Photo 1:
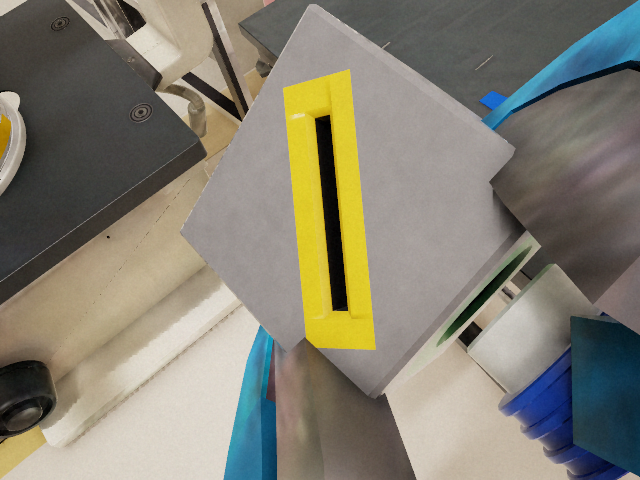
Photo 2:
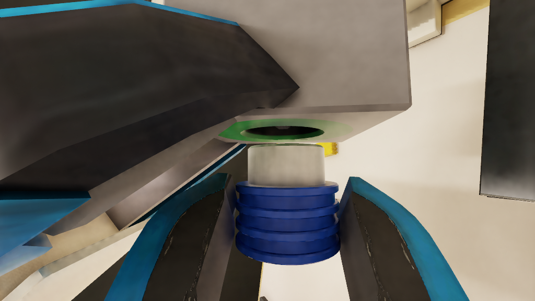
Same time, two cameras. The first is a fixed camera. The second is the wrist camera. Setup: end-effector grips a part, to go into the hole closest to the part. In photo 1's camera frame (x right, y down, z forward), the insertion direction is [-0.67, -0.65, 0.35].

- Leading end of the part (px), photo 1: [507, 306]
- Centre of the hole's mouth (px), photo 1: [483, 296]
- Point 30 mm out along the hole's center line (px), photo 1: [580, 382]
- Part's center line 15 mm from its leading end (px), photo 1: [555, 348]
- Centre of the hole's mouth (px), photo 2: [281, 133]
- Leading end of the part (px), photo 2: [285, 147]
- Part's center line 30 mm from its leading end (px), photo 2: [286, 218]
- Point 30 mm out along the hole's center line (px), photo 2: [282, 203]
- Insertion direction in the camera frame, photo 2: [-0.01, -1.00, 0.08]
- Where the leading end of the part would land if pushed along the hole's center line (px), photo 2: [285, 132]
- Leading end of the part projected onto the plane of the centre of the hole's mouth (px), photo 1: [489, 290]
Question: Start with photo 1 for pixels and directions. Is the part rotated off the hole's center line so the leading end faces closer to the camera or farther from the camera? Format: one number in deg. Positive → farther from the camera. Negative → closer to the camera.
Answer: 0
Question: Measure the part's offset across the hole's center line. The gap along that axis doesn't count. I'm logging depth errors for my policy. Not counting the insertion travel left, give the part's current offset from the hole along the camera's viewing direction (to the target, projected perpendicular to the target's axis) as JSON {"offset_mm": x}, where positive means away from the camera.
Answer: {"offset_mm": 1}
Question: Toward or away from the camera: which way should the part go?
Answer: Toward the camera
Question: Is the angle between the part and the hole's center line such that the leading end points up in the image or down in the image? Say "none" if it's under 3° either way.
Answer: none
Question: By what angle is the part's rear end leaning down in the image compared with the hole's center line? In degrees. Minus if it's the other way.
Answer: 0
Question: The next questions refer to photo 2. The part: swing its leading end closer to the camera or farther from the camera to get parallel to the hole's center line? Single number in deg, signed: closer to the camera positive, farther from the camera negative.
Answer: 0
